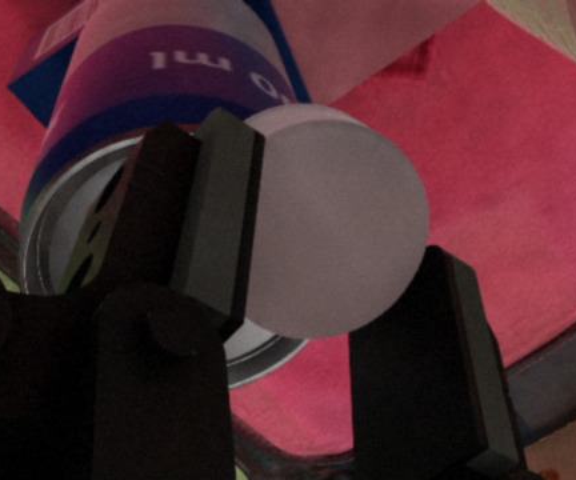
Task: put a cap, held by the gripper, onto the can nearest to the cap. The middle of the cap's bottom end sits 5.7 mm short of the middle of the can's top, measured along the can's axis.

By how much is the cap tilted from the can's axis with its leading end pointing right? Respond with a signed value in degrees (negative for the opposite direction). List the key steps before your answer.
Leading end at (298, 207)
10 mm back along its center line: (316, 226)
If it were straight, that would be at (307, 239)
The difference has a component of 10.4 px right
At about 6.88 px/mm, that's 10.4 / 6.88 = 1.5 mm
Its tail end leans asin(1.5 / 10) = 9° that way, so its leading end points left
Answer: -9
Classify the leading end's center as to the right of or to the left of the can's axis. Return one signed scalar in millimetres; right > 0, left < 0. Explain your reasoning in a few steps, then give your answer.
Leading end at (298, 207), can at (186, 269)
Gap along the axis ≈ 5.7 mm
Pushed straight on, it lands at (293, 191)
Its miss has a component of 117.6 px right
Scale that way ≈ 6.19 px/mm
Offset = 117.6 / 6.19 = 19.0 mm
Answer: 19.0
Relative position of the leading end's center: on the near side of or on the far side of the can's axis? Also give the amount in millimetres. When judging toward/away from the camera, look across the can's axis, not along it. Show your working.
Leading end at (298, 207), can at (186, 269)
Gap along the axis ≈ 5.7 mm
Pushed straight on, it lands at (293, 191)
Its miss has a component of 61.2 px to the near side
Scale that way ≈ 5.33 px/mm
Offset = 61.2 / 5.33 = 11.5 mm
Answer: near side, 11.5 mm
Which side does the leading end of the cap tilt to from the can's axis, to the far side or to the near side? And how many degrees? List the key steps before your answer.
Leading end at (298, 207)
10 mm back along its center line: (316, 226)
If it were straight, that would be at (307, 239)
The difference has a component of 10.3 px to the near side
At about 5.95 px/mm, that's 10.3 / 5.95 = 1.7 mm
Its tail end leans asin(1.7 / 10) = 10° that way, so its leading end points to the far side
Answer: far side, 10 degrees
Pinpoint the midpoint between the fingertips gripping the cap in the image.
(311, 259)
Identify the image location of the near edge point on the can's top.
(162, 149)
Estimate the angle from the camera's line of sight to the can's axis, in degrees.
32 degrees
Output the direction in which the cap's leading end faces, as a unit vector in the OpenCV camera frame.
[-0.35, -0.31, 0.88]
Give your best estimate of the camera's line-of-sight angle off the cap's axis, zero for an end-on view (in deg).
23 degrees
